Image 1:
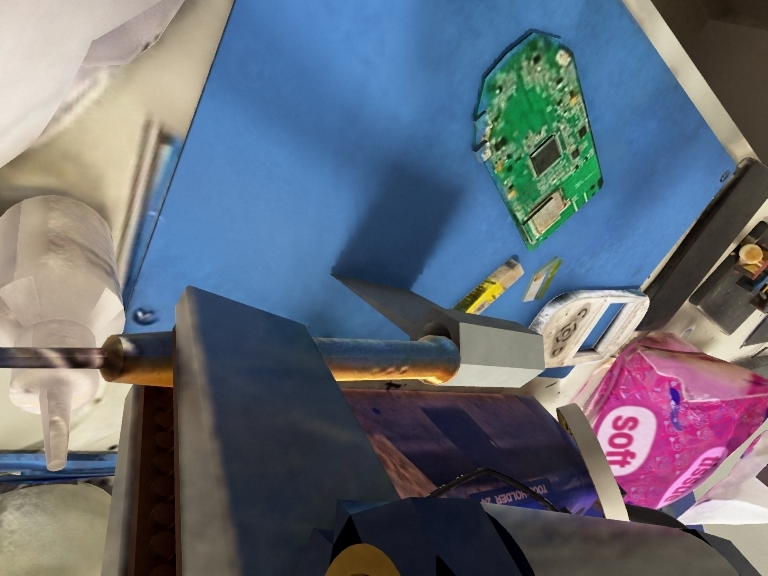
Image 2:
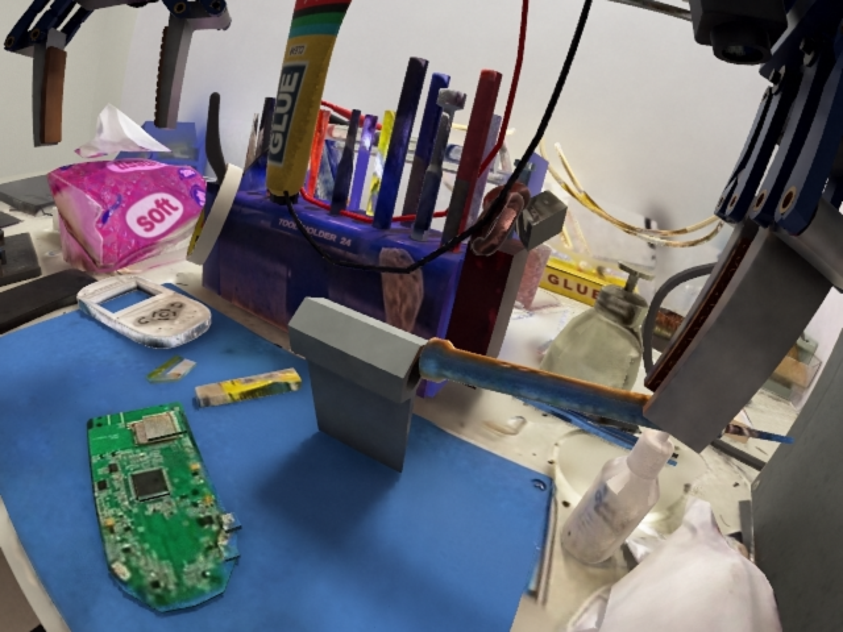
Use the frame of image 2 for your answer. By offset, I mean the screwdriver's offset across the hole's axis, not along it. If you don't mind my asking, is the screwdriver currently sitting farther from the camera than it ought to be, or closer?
closer
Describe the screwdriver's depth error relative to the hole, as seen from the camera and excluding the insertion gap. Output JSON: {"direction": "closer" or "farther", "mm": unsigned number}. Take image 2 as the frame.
{"direction": "closer", "mm": 3.6}
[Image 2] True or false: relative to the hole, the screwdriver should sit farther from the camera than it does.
True
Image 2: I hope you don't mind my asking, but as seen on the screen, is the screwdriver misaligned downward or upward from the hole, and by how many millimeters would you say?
Upward, 6.3 mm
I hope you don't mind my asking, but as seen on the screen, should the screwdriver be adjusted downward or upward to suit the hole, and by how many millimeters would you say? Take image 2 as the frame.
Downward, 6.3 mm
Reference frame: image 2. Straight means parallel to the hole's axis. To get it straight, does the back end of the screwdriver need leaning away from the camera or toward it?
Away from the camera
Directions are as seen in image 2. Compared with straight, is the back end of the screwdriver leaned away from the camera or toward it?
Toward the camera
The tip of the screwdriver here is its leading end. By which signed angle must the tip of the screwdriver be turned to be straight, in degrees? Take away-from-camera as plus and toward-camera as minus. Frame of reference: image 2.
-12°
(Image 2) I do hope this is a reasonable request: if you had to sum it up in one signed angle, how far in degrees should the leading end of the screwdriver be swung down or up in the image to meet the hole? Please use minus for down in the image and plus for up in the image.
+7°
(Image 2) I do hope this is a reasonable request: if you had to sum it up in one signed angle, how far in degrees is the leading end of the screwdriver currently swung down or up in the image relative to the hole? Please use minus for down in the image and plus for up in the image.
-7°
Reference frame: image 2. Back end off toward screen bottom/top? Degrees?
Toward screen top, 7°
